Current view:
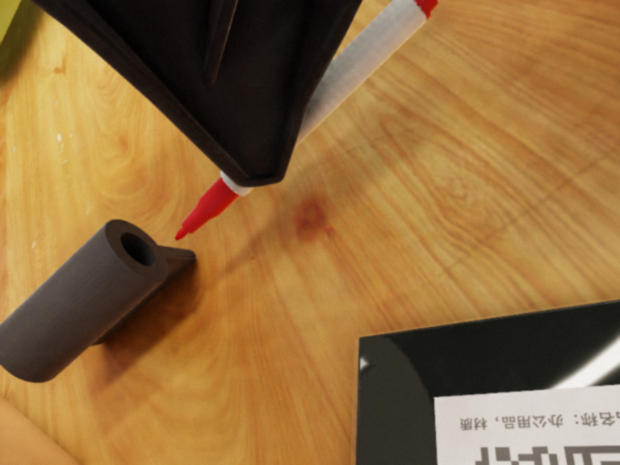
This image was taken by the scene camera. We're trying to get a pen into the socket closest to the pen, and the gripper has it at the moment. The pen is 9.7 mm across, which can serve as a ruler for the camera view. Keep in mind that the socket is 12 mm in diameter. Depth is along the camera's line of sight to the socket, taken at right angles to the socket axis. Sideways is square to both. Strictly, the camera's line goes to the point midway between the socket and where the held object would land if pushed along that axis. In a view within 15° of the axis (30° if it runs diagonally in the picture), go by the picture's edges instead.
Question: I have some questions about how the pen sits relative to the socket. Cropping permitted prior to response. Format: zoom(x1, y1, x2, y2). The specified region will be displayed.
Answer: zoom(60, 120, 270, 330)
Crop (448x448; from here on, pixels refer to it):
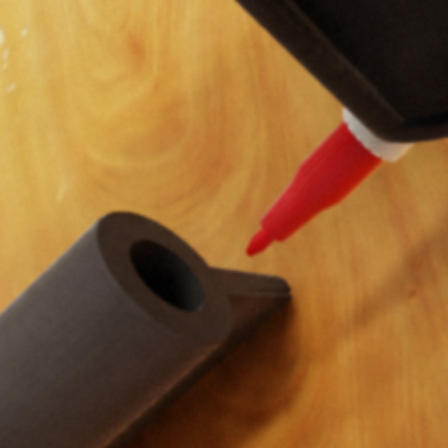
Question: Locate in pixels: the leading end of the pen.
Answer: (248, 253)
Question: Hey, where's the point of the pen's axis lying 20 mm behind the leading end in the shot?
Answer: (347, 157)
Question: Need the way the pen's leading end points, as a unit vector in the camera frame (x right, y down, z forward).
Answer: [-0.72, 0.65, 0.22]
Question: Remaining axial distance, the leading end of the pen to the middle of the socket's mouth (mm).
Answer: 6 mm
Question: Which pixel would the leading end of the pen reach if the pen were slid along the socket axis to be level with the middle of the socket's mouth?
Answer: (218, 281)
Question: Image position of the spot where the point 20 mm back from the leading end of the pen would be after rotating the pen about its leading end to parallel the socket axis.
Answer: (351, 160)
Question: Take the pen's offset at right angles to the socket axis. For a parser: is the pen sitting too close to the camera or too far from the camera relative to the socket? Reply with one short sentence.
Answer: It is too far from the camera.
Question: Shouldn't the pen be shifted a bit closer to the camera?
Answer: Yes
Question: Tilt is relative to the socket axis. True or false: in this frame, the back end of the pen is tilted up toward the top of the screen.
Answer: True
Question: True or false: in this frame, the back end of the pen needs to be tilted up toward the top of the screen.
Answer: False
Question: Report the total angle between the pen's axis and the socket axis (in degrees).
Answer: 2°
